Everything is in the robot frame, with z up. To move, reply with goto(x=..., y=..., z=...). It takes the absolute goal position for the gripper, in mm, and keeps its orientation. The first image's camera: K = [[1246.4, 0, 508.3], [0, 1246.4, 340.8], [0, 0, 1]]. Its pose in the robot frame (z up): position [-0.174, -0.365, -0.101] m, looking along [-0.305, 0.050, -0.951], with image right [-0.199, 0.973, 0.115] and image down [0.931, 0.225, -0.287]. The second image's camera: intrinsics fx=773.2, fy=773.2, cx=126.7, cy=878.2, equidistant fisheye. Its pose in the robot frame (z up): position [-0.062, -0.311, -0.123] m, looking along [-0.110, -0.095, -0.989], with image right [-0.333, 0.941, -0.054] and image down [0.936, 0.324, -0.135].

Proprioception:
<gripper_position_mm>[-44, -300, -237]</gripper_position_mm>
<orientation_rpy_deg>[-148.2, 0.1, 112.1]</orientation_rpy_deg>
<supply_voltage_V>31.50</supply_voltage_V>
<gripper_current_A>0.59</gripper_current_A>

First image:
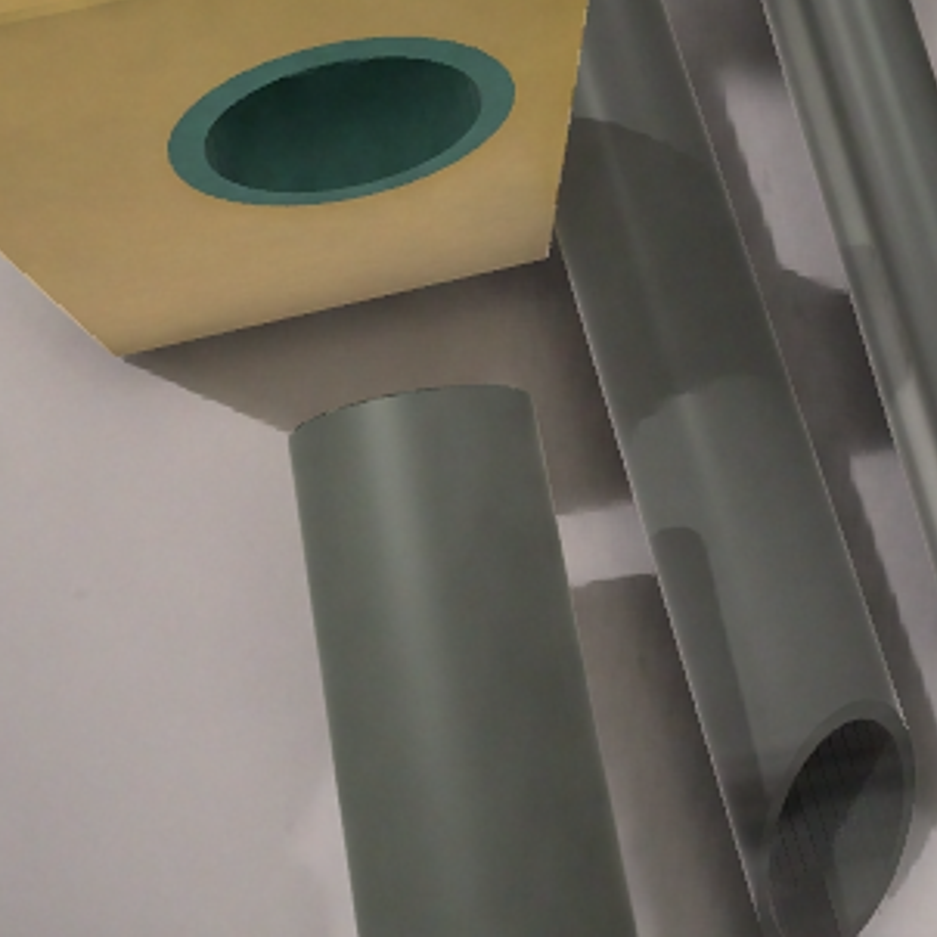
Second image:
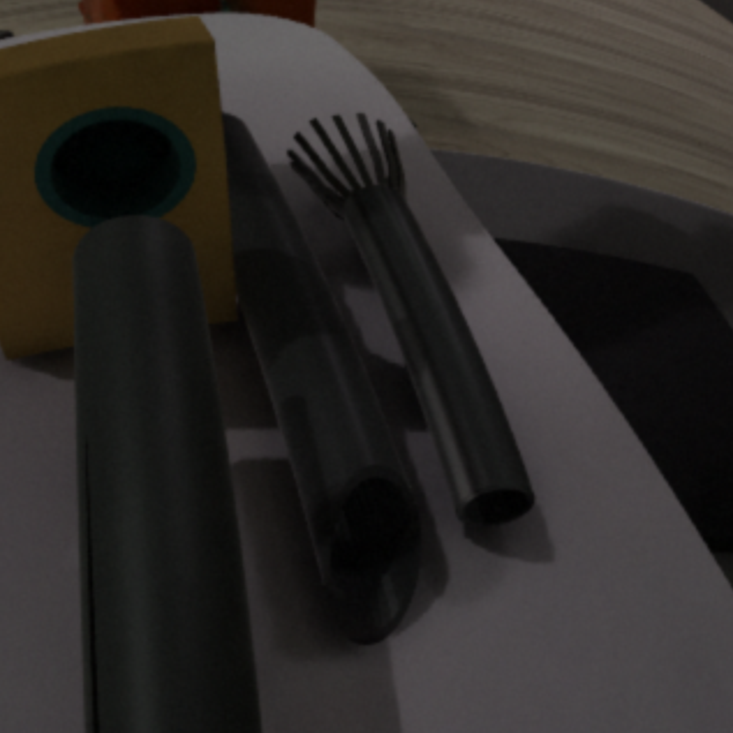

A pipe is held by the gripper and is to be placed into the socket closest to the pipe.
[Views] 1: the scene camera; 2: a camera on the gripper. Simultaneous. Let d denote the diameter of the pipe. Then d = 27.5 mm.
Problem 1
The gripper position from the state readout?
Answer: [-44, -300, -237]
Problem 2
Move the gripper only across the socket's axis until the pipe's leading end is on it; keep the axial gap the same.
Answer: goto(x=-44, y=-300, z=-229)
